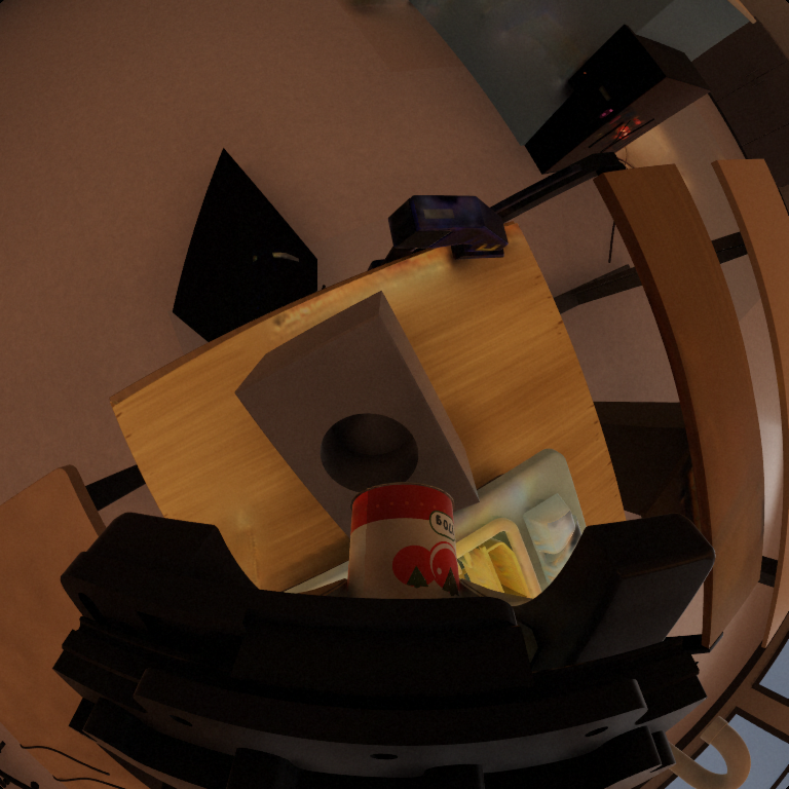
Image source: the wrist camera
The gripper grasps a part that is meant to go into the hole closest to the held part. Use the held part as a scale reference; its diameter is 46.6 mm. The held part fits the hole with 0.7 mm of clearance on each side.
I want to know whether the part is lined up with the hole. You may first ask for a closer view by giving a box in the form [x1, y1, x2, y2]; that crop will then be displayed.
[260, 320, 540, 600]
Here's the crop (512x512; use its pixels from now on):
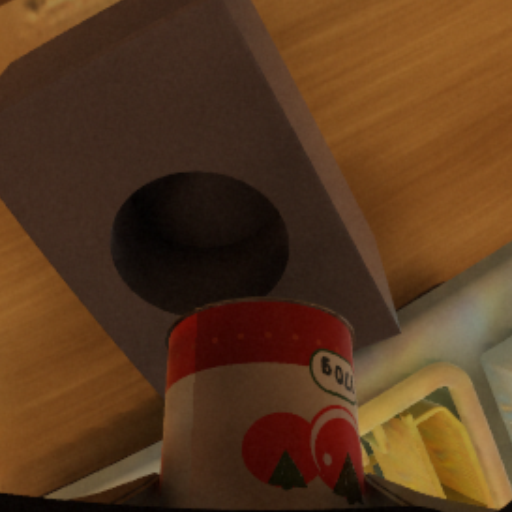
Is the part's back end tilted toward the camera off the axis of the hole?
no
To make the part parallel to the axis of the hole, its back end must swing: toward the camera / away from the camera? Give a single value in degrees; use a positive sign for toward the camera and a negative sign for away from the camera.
19.4
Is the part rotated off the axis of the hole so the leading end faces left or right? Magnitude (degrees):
left, 0.1 degrees
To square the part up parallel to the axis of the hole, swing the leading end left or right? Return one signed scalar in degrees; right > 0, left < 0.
0.1
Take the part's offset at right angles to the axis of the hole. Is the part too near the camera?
No
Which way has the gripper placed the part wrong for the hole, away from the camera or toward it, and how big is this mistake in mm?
Away from the camera, 10.4 mm.
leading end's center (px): (260, 345)
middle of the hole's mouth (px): (199, 249)
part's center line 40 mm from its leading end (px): (261, 502)
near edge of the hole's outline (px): (198, 171)
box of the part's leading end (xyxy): [165, 296, 354, 383]
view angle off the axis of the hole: 35.8 degrees
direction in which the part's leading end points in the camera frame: [0.00, -0.72, 0.70]
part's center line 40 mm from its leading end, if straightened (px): (264, 476)
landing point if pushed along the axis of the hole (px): (257, 281)
